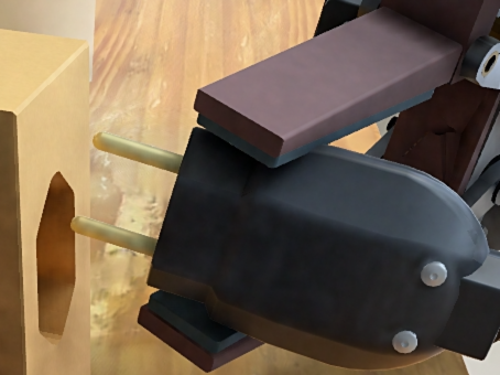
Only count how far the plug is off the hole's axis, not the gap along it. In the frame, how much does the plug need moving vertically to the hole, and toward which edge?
17 mm, toward the bottom edge
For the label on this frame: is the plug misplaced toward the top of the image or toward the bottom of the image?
Top
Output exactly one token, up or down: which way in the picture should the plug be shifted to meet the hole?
down
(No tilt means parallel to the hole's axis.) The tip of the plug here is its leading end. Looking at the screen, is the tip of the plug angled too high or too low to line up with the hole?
Too high
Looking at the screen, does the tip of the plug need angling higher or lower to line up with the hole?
Lower
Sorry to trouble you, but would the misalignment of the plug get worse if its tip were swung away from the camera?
No
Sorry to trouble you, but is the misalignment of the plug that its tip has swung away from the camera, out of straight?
No
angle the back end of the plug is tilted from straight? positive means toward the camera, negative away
-13°
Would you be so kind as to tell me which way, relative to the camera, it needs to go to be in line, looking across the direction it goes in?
Away from the camera
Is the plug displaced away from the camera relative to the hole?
No
